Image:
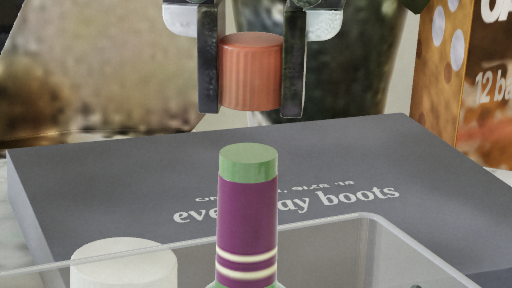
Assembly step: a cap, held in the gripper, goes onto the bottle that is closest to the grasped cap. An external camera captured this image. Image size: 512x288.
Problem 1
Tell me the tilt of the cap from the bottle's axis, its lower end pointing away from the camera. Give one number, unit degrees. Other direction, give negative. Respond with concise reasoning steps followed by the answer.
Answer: If it were straight, the cap would be seen about 72° from end-on
It's seen about 72° from end-on
Its rear end leans 72 - 72 = 0°
So: 0
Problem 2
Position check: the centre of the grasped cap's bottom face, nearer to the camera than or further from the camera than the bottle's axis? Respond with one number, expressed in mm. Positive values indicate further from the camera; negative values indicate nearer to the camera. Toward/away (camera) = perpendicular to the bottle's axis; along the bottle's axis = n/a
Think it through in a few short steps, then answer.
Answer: Lower end at [251, 101], bottle at [248, 152]
Gap along the axis ≈ 20.4 mm
Pushed straight on, it lands at [250, 156]
Its miss has a component of 4.1 px nearer to the camera
Scale that way ≈ 1.0 px/mm
Offset = 4.1 / 1.0 = 4.1 mm
So: -4.1
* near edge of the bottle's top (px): [248, 163]
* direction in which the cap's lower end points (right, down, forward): [-0.02, 0.94, 0.34]
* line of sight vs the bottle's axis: 70°
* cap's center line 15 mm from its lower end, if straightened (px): [252, 59]
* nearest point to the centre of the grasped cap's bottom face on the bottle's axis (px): [249, 97]
